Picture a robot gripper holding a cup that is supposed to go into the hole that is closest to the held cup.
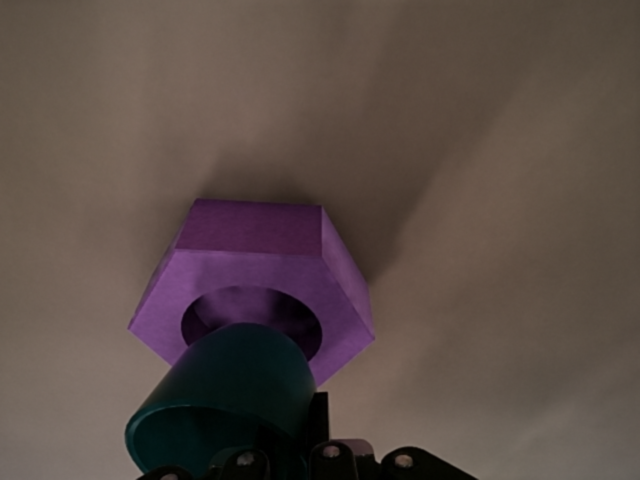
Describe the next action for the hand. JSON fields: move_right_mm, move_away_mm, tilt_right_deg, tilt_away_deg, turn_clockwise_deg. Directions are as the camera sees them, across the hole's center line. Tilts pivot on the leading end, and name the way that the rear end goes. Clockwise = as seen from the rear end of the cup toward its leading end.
{"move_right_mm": -3.1, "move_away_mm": -9.4, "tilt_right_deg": 9, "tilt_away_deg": 5, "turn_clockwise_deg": 0}
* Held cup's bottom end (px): (256, 361)
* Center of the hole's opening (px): (252, 335)
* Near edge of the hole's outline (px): (259, 286)
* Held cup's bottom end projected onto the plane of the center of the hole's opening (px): (257, 350)
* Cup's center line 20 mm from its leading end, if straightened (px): (249, 406)
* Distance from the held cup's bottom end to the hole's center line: 10 mm
